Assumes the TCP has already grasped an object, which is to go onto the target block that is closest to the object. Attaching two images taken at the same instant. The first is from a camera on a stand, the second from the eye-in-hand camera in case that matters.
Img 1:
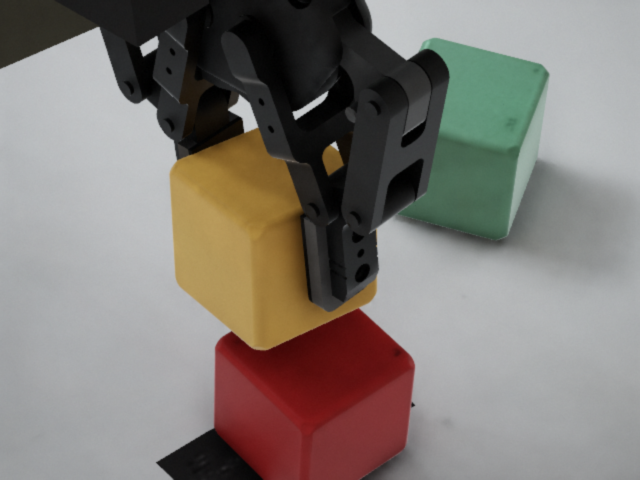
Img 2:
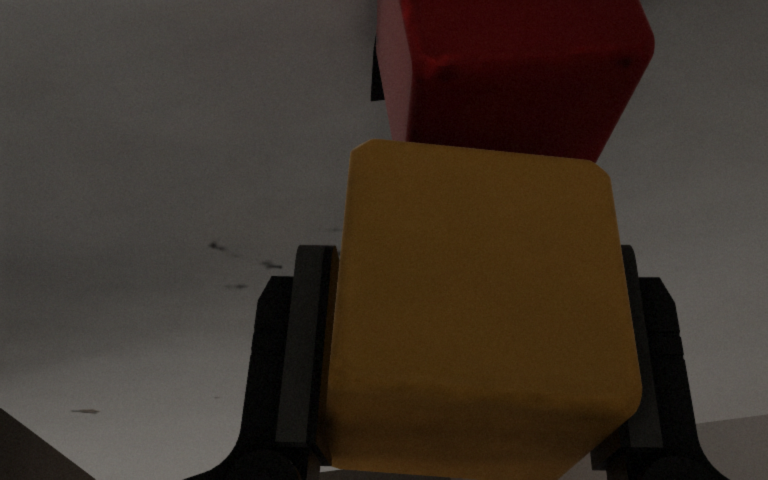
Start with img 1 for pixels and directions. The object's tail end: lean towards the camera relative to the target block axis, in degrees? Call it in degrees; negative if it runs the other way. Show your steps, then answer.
If it were straight, the object would be seen about 41° from end-on
It's seen about 53° from end-on
Its tail end leans 53 - 41 = 12° further from the camera, so its leading end points nearer to the camera
So: -12

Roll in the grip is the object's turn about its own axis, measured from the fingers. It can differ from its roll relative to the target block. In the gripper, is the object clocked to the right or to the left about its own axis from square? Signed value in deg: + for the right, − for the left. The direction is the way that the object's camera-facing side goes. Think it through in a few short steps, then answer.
Across its leading end, its midline runs from (215, 320) to (334, 267)
Square in the fingers, that would run from (221, 325) to (328, 262)
So it's rolled about 8° to the left
So: -8

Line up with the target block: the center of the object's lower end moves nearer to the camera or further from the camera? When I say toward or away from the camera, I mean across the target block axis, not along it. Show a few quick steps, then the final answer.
Img 1: leading end at (275, 293), target block at (315, 349)
Img 2: leading end at (459, 217), target block at (517, 132)
Let g be the gap along the axis, d the offset away from img 1's camera, and s the offset to the right in img 1
s ≈ -13.6 mm
In img 1 it looks 17.1 mm out along the axis: 0.64 g + 0.77 d + 0.01 s = 17.1
In img 2 it looks 13.5 mm out along the axis: 0.84 g - 0.47 d - 0.25 s = 13.5
Solving: g = 16.8 mm, d = 8.5 mm
So: nearer

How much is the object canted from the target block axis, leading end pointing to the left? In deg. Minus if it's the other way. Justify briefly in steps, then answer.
Leading end at (275, 293)
30 mm back along its center line: (273, 216)
If it were straight, that would be at (278, 230)
The difference has a component of 5.7 px to the left
At about 3.2 px/mm, that's 5.7 / 3.2 = 1.8 mm
Its tail end leans asin(1.8 / 30) = 3° that way, so its leading end points to the right
So: -3

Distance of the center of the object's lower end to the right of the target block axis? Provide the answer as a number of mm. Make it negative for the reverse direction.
-13.6

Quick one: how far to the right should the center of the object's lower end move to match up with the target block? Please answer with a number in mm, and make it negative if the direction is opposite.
13.6

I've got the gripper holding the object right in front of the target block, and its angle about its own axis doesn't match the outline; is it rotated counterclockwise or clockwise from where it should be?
It's rotated 4° clockwise from where it should be.

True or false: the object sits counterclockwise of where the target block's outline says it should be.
False.

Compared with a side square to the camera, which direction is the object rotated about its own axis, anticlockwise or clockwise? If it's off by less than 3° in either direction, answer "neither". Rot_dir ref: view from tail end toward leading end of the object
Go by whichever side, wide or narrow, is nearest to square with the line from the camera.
anticlockwise
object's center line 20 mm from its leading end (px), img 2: (460, 302)
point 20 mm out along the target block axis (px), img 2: (539, 212)
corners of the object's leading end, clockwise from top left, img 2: (353, 131), (610, 157), (539, 282), (341, 264)
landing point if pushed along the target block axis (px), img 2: (444, 151)
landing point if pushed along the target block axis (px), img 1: (274, 327)

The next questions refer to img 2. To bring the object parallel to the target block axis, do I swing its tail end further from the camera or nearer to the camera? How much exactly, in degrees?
9° further
